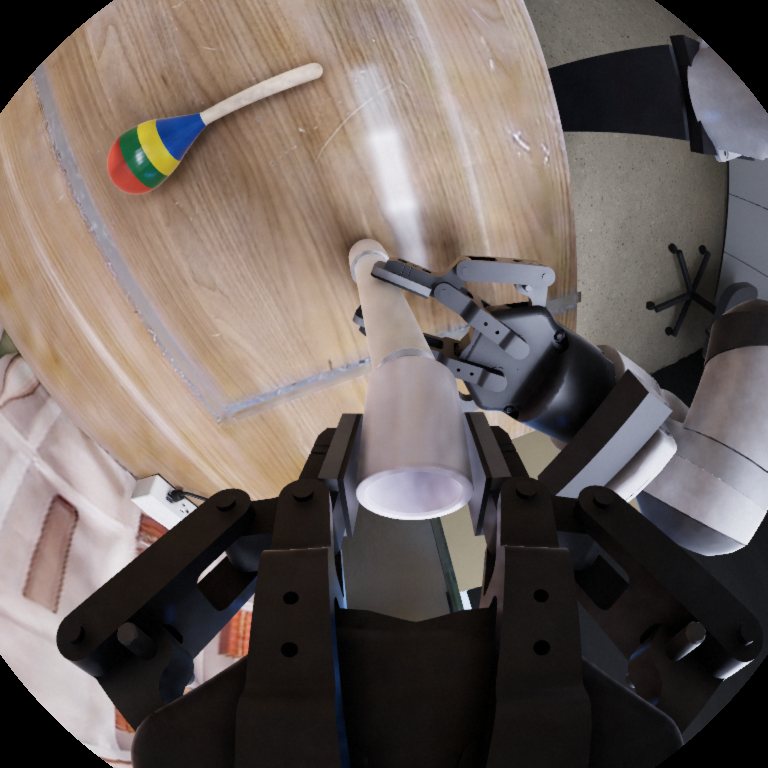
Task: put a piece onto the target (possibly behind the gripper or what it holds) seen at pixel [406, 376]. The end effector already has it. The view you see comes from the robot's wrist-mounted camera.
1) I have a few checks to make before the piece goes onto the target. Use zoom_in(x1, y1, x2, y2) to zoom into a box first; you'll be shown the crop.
zoom_in(300, 260, 600, 560)
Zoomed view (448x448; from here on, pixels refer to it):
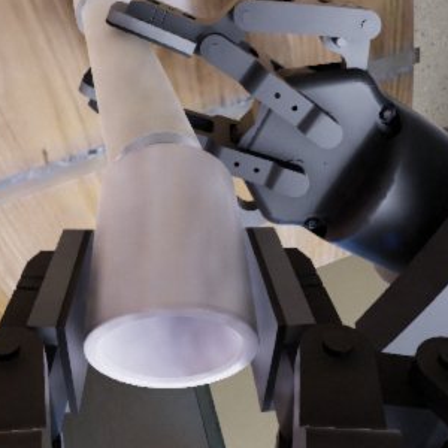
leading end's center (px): x=167, y=195
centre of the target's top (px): x=159, y=174
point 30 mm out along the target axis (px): x=183, y=252
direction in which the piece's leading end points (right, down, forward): [0.04, -0.68, 0.73]
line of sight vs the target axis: 38°
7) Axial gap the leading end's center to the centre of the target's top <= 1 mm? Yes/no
no
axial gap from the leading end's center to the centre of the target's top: 13 mm
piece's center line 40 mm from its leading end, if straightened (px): x=207, y=325
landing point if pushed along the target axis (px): x=157, y=165
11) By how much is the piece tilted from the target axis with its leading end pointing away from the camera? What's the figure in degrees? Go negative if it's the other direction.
-2
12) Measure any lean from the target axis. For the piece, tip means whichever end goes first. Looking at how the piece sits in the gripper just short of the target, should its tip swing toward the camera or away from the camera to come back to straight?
Its tip should swing 2° away from the camera.
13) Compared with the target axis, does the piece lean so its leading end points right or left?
right
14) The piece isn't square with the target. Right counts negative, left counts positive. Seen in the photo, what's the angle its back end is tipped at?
11°
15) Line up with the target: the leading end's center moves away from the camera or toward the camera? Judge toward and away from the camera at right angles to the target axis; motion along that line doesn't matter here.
away
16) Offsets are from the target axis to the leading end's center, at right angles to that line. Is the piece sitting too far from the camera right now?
No
